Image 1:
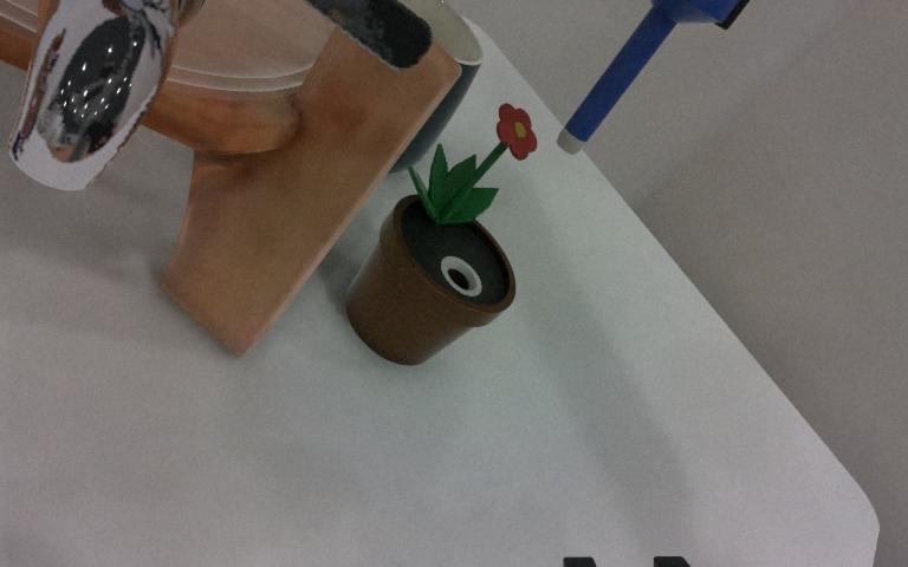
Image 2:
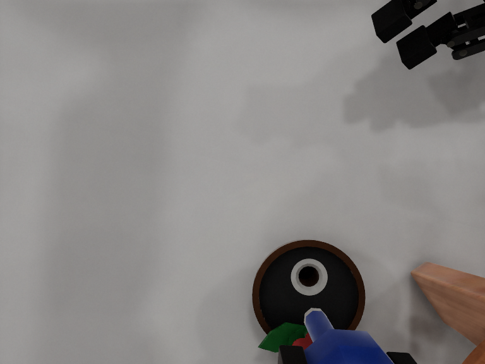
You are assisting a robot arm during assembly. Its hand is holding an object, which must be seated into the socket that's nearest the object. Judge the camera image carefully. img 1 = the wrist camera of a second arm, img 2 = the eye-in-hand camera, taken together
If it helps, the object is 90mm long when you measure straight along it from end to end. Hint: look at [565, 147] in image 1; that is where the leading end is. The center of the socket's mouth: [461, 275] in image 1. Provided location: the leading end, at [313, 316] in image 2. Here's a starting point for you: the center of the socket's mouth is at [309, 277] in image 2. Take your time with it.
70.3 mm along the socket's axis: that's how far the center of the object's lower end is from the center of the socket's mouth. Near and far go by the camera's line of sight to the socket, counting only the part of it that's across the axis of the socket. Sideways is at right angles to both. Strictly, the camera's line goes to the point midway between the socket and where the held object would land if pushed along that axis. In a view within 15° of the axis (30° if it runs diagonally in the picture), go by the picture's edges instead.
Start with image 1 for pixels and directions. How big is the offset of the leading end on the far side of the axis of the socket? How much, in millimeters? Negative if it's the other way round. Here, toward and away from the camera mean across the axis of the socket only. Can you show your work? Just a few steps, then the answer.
Leading end at [565, 147], socket at [461, 275]
Gap along the axis ≈ 70.3 mm
Pushed straight in, it lands at [458, 259]
Its miss has a component of 9.7 px farther from the camera
Scale that way ≈ 1.2 px/mm
Offset = 9.7 / 1.2 = 8.1 mm
=> 8.1

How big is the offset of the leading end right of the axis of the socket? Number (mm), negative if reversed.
-6.0

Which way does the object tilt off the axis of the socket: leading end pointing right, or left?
Right
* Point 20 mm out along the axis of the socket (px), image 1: [489, 247]
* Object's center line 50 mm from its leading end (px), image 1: [650, 33]
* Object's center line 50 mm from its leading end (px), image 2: [335, 357]
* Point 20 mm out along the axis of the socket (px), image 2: [312, 281]
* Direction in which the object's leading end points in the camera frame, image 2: [-0.03, -0.06, 1.00]
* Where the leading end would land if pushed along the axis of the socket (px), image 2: [302, 292]

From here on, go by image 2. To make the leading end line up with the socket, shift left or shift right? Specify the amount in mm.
Right, 3.9 mm

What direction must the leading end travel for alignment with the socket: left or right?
Right

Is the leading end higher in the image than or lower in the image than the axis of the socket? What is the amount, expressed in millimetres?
Lower, 9.4 mm

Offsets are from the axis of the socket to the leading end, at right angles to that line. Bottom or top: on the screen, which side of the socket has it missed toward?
bottom

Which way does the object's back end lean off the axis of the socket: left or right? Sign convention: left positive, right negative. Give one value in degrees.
-4

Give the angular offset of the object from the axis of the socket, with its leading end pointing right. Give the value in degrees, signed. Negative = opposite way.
-4
